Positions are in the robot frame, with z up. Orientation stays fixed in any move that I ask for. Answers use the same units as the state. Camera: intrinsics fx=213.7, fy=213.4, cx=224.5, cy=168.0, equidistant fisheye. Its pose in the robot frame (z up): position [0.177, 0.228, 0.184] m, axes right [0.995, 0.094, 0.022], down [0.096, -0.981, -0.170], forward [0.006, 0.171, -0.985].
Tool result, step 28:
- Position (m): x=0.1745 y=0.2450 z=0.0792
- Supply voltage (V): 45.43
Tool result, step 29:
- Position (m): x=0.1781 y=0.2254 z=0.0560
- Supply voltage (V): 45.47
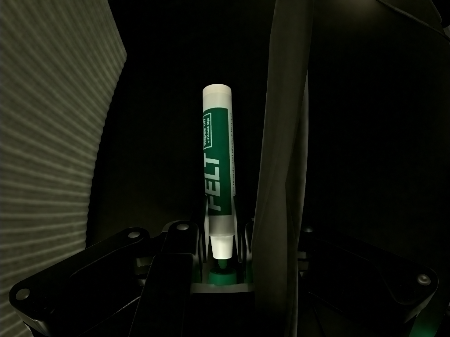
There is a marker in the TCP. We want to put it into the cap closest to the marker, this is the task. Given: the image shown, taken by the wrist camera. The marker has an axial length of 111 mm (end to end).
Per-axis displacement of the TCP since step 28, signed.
x=0.0036 y=-0.0196 z=-0.0232
